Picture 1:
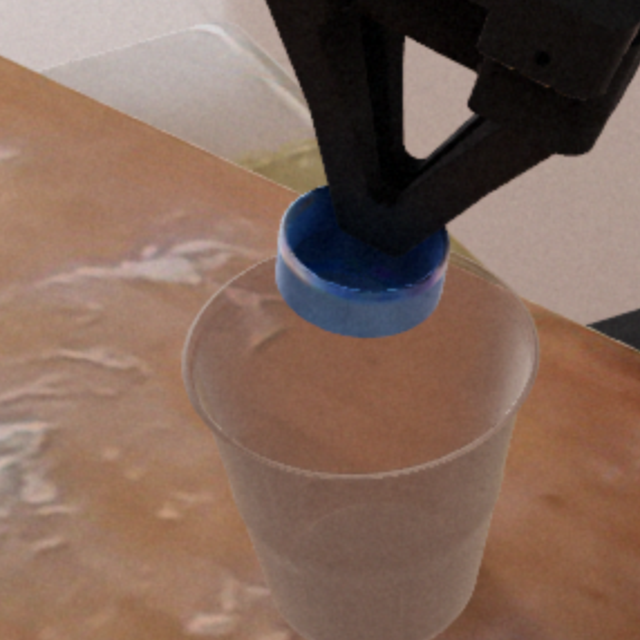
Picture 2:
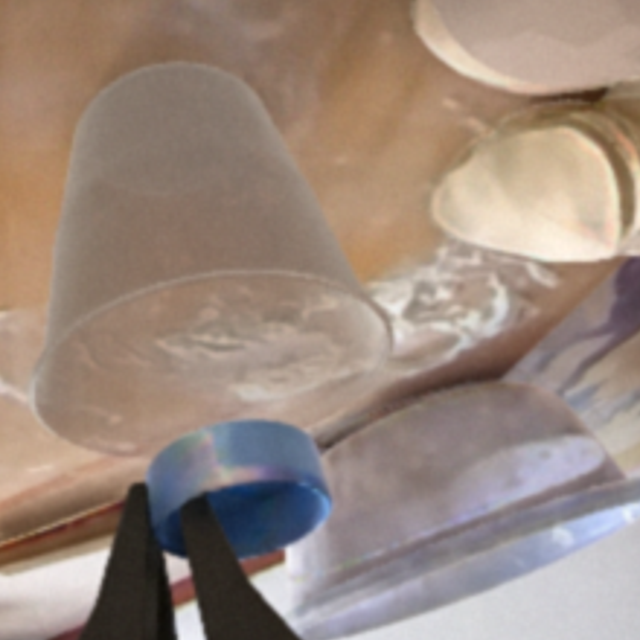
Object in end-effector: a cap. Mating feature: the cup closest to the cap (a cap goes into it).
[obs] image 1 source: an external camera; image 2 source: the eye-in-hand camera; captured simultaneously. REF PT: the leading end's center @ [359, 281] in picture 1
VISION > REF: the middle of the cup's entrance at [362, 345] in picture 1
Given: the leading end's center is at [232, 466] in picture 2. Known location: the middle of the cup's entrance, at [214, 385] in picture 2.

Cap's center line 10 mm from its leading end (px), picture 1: [364, 244]
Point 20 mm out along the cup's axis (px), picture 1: [359, 271]
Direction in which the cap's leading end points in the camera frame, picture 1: [-0.18, 0.74, 0.65]
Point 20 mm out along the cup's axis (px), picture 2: [231, 477]
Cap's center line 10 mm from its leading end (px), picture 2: [241, 512]
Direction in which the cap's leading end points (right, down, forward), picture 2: [-0.20, -0.86, 0.47]
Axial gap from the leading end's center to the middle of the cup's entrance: 17.9 mm
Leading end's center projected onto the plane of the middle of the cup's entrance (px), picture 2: [216, 384]
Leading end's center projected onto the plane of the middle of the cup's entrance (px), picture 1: [362, 347]
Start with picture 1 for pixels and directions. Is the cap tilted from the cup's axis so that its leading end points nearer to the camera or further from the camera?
Further
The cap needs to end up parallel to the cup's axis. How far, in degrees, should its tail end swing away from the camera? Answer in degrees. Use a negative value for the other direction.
4
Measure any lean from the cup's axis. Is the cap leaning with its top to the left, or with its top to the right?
Top to the right
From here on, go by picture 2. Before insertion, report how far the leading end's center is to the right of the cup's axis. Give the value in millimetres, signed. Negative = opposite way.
0.4
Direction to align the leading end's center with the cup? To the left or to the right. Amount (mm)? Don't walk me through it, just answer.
Left, 0.4 mm
